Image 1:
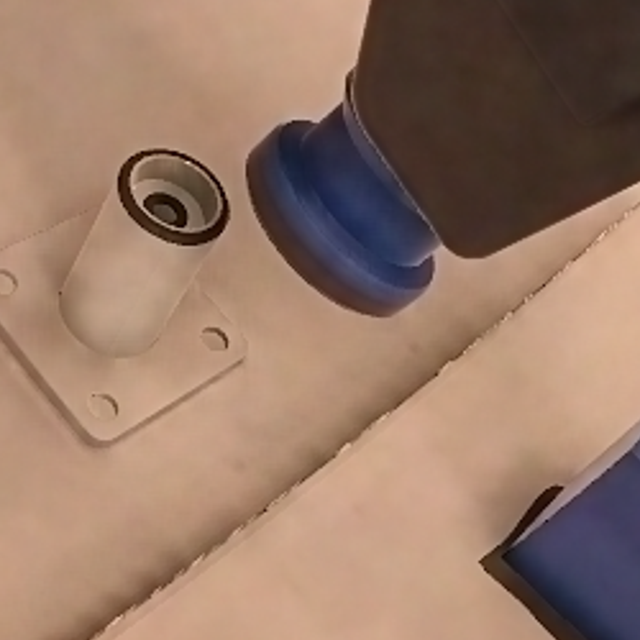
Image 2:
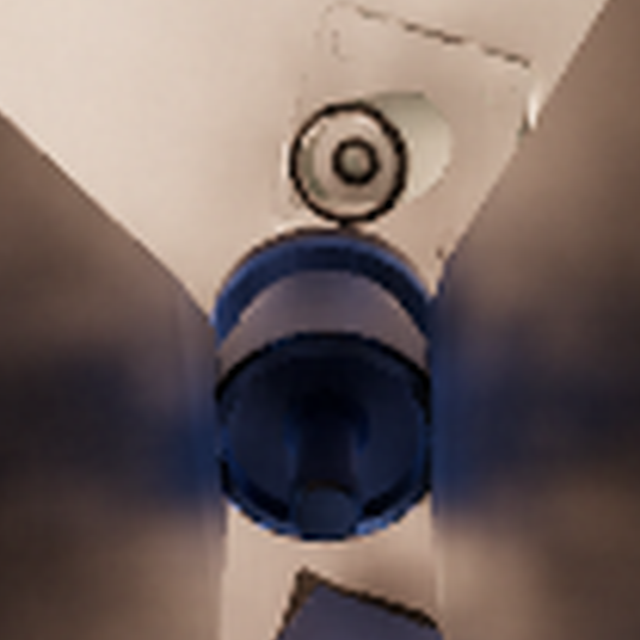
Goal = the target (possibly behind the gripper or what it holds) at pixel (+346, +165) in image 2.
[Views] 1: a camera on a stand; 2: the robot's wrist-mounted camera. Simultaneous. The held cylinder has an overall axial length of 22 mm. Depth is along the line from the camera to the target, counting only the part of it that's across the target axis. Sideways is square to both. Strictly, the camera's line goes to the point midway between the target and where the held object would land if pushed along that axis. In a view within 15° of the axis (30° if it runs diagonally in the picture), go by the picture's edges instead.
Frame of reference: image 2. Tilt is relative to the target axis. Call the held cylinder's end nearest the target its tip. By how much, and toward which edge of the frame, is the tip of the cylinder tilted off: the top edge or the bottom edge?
18.8° toward the top edge
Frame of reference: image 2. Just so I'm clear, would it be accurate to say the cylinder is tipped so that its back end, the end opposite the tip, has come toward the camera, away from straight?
Yes
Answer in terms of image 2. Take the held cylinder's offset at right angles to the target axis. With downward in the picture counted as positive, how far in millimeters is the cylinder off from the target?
+8.4 mm
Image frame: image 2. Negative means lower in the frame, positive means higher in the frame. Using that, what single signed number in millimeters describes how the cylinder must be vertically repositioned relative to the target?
+8.4 mm
